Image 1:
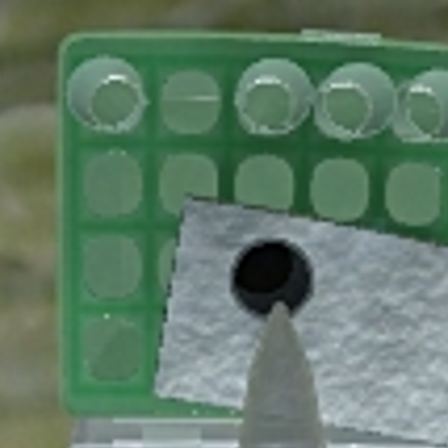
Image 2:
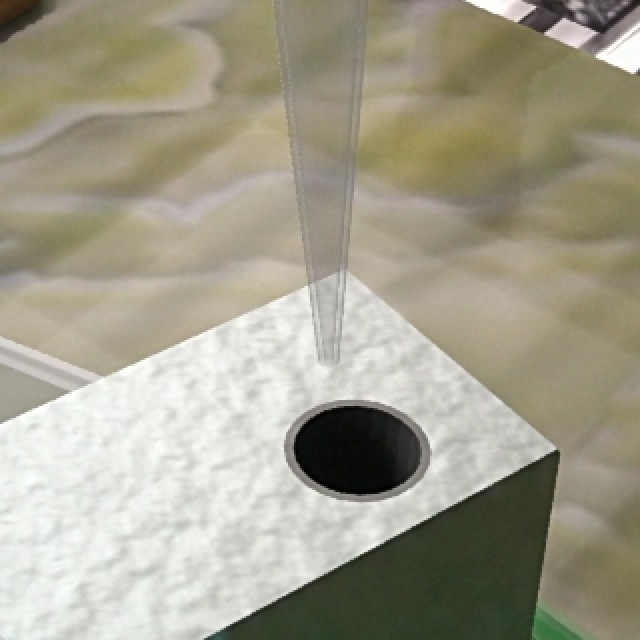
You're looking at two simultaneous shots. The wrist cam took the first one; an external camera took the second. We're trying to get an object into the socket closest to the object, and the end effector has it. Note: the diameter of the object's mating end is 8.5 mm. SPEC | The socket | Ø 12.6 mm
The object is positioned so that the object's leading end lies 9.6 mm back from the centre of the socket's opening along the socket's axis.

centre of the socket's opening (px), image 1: (272, 279)
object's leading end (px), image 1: (279, 308)
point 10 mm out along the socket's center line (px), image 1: (275, 284)
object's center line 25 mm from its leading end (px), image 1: (280, 352)
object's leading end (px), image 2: (328, 361)
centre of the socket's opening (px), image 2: (357, 449)
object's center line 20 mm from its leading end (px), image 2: (324, 179)
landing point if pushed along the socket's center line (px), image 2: (324, 433)
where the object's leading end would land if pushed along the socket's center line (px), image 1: (275, 302)

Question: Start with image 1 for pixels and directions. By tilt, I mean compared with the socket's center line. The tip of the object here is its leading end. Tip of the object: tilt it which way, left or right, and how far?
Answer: 3° to the left

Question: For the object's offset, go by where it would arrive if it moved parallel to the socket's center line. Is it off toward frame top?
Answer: No

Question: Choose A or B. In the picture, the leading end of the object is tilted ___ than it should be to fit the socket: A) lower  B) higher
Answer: B

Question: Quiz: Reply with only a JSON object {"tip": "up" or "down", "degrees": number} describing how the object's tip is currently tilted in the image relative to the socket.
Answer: {"tip": "up", "degrees": 8}

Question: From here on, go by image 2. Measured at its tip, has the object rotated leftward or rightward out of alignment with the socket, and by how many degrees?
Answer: Rightward, 4°

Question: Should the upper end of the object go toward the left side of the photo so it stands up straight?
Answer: No
